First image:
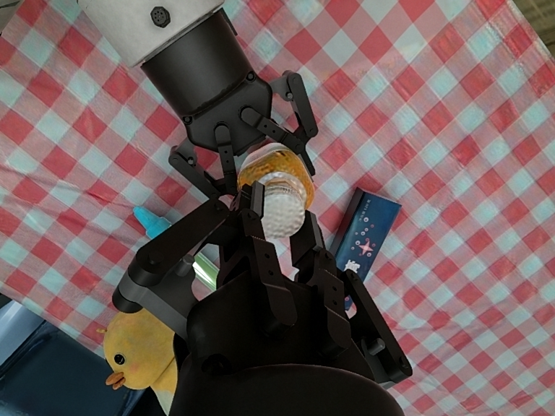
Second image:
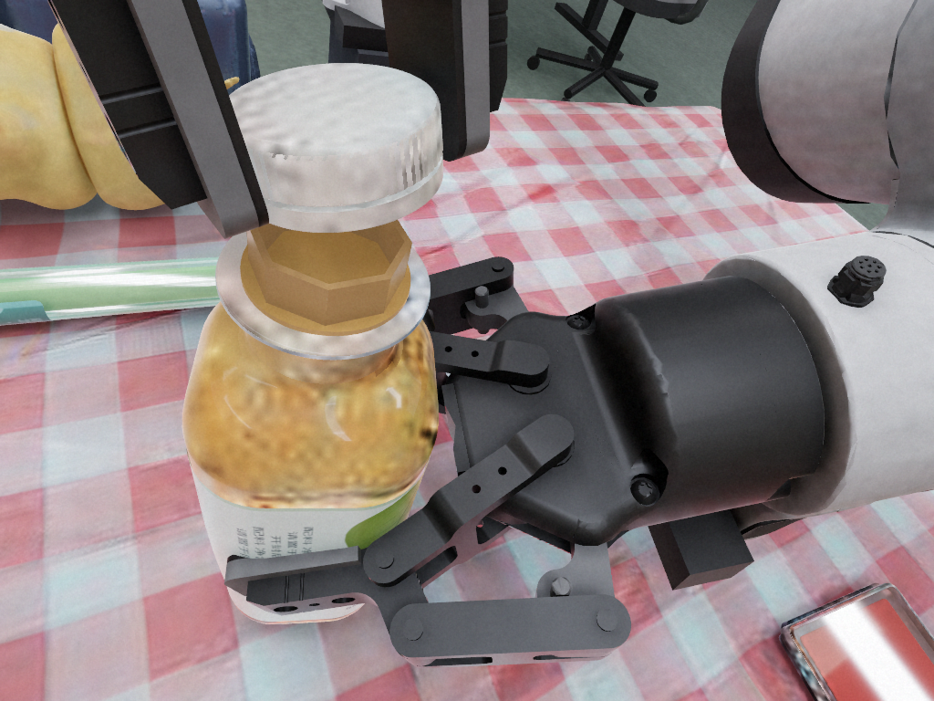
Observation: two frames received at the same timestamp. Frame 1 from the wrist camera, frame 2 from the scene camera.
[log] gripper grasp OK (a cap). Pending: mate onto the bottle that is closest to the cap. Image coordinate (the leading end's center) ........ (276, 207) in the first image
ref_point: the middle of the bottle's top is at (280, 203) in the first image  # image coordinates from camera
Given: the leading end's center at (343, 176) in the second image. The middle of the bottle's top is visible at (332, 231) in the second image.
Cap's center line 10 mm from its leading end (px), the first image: (277, 215)
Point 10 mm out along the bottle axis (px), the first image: (281, 206)
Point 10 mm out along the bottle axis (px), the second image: (335, 187)
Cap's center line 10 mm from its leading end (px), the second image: (333, 120)
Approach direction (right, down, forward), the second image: [-0.25, 0.62, 0.75]
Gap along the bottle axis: 10 mm
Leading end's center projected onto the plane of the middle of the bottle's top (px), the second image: (339, 222)
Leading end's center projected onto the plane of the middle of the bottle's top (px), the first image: (275, 203)
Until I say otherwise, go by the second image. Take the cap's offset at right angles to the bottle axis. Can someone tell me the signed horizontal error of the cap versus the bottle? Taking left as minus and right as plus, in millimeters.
+1 mm
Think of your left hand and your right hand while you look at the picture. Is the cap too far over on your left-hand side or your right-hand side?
It's too far over on the right-hand side.
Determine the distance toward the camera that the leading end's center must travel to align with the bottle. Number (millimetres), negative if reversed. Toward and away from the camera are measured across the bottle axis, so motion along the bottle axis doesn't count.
3
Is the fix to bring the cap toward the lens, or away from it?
Toward the lens, 3 mm.
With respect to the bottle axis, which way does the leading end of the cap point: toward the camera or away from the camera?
Toward
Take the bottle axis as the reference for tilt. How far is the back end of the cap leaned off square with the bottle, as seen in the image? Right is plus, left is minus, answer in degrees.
-13.4°
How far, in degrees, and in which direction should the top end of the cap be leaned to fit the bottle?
13.4° to the right
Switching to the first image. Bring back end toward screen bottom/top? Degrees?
Toward screen top, 14.6°
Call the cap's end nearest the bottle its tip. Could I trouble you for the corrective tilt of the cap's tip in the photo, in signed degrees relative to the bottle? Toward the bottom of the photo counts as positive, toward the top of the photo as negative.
+14.6°
